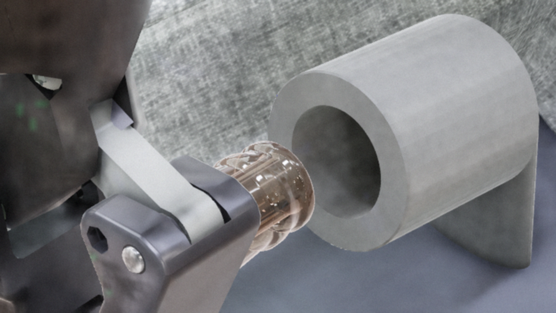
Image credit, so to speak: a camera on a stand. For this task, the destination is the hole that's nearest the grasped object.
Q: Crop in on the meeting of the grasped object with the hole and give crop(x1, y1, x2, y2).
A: crop(210, 70, 450, 310)
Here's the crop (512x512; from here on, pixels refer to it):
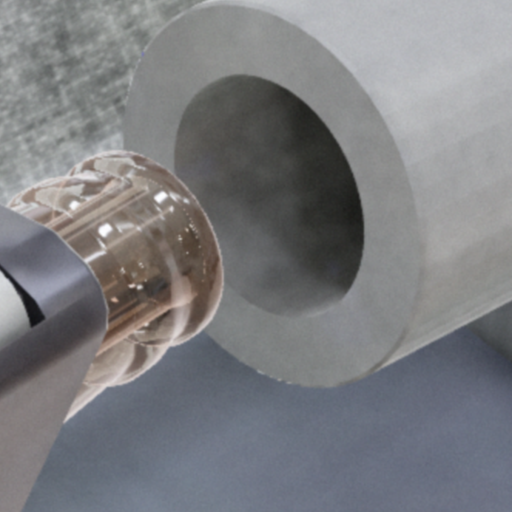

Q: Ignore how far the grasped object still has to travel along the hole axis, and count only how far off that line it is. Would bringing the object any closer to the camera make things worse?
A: No

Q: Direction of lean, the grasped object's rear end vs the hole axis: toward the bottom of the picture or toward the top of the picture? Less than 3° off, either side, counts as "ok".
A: down

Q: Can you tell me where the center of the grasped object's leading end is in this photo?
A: (152, 239)

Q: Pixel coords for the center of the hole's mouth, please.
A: (267, 197)

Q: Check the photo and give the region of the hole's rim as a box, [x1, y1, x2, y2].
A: [174, 74, 364, 317]

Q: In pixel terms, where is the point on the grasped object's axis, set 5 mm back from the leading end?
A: (126, 256)

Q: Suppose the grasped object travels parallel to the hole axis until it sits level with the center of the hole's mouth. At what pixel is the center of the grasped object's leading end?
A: (248, 194)
